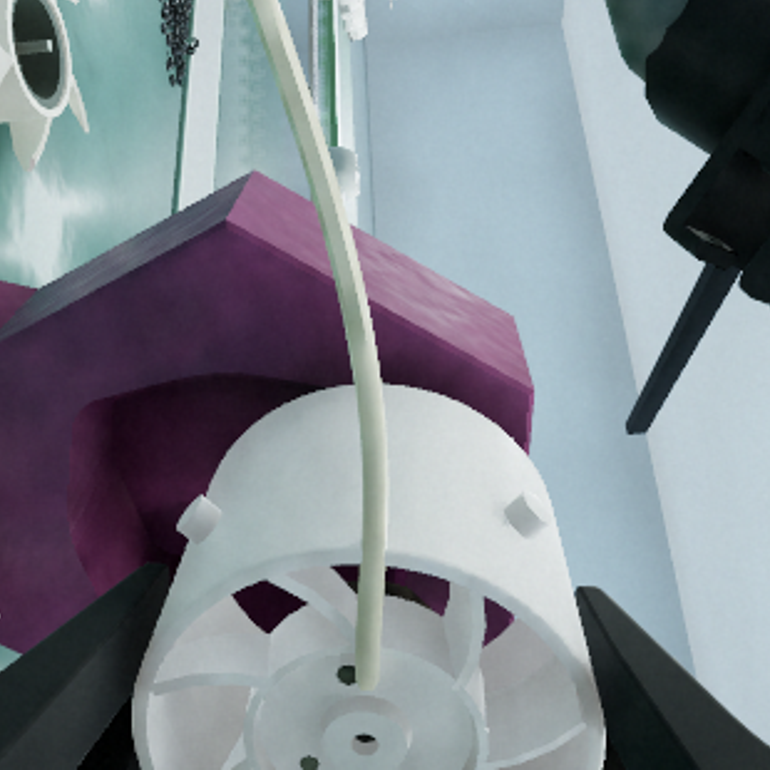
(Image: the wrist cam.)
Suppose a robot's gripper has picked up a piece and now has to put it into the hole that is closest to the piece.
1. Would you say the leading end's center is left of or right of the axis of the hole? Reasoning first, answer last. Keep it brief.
Leading end at (377, 541), hole at (240, 527)
Gap along the axis ≈ 5.4 mm
Pushed straight in, it lands at (378, 517)
Its miss has a component of 135.0 px right
Scale that way ≈ 6.73 px/mm
Offset = 135.0 / 6.73 = 20.1 mm
=> right

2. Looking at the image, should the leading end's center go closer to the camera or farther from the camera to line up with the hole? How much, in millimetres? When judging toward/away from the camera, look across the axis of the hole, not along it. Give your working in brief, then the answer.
Leading end at (377, 541), hole at (240, 527)
Gap along the axis ≈ 5.4 mm
Pushed straight in, it lands at (378, 517)
Its miss has a component of 29.8 px closer to the camera
Scale that way ≈ 5.53 px/mm
Offset = 29.8 / 5.53 = 5.4 mm
=> farther, 5.4 mm

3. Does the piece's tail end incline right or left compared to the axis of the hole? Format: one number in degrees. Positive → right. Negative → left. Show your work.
Leading end at (377, 541)
30 mm back along its center line: (366, 720)
If it were straight, that would be at (370, 727)
The difference has a component of 5.8 px left
At about 9.16 px/mm, that's 5.8 / 9.16 = 0.6 mm
Its tail end leans asin(0.6 / 30) = 1° that way, so its leading end points right
=> -1

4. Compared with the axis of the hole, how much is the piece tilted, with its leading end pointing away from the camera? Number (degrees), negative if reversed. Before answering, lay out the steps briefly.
If it were straight, the piece would be seen about 40° from end-on
It's seen about 38° from end-on
Its tail end leans 40 - 38 = 2° closer to the camera, so its leading end points farther from the camera
=> 2
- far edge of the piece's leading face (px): (352, 678)
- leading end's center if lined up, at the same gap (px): (233, 552)
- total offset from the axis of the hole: 20.8 mm
